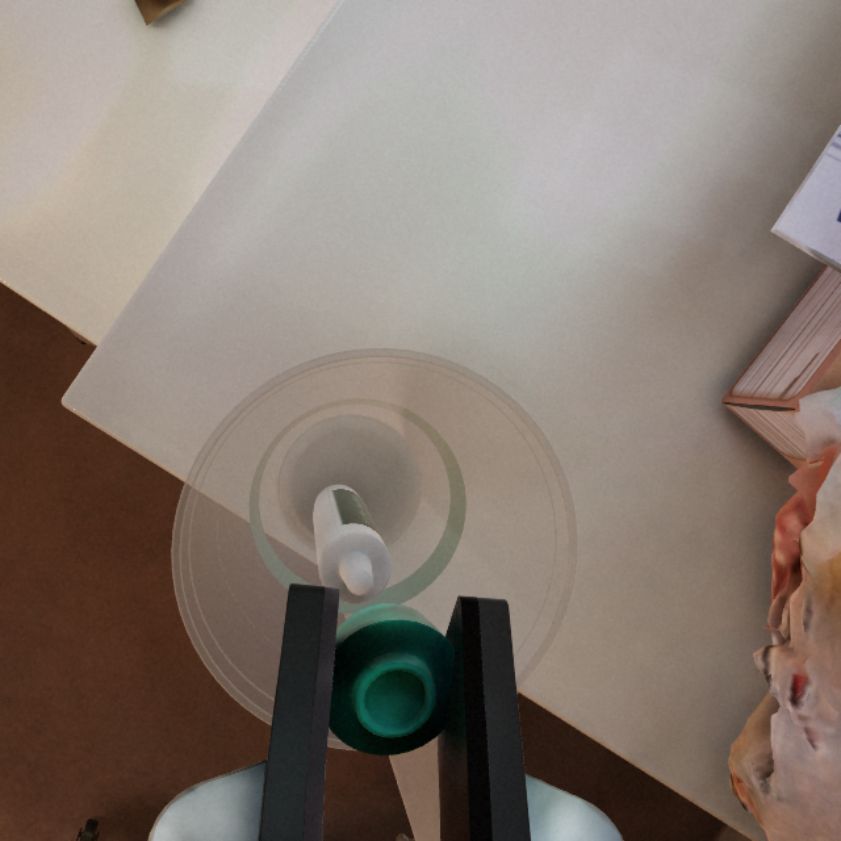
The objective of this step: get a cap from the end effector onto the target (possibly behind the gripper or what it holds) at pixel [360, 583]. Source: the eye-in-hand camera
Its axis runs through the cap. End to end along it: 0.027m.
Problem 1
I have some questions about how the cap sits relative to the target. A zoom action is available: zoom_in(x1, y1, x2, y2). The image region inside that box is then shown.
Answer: zoom_in(220, 480, 510, 770)
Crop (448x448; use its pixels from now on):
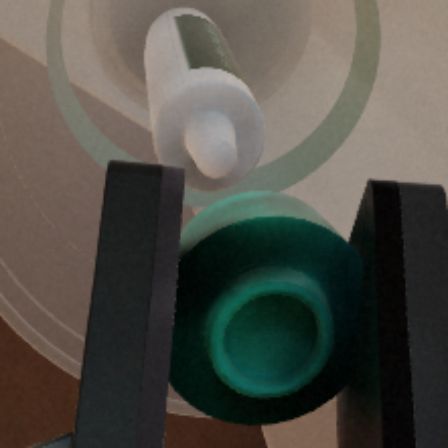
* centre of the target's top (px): x=217, y=160
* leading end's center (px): x=252, y=273
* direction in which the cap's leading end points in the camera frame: [-0.11, 0.06, 0.99]
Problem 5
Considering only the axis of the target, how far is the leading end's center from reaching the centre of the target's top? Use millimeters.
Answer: Hard to tell when looking along the axis: roughly 44 to 65 mm. A side view would settle it.
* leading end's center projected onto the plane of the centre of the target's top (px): x=209, y=135
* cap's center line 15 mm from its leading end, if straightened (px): x=268, y=326
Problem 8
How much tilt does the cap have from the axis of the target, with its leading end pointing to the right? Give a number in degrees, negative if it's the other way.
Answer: 2.1
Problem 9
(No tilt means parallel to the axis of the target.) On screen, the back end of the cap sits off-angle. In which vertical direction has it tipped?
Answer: Up
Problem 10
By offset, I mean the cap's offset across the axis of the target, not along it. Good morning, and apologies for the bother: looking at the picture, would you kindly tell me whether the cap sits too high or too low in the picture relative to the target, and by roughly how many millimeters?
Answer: Too high, by 3.8 mm
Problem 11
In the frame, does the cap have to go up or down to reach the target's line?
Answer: It has to go down in the frame.
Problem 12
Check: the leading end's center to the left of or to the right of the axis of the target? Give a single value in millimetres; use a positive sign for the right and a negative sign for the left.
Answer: -1.2
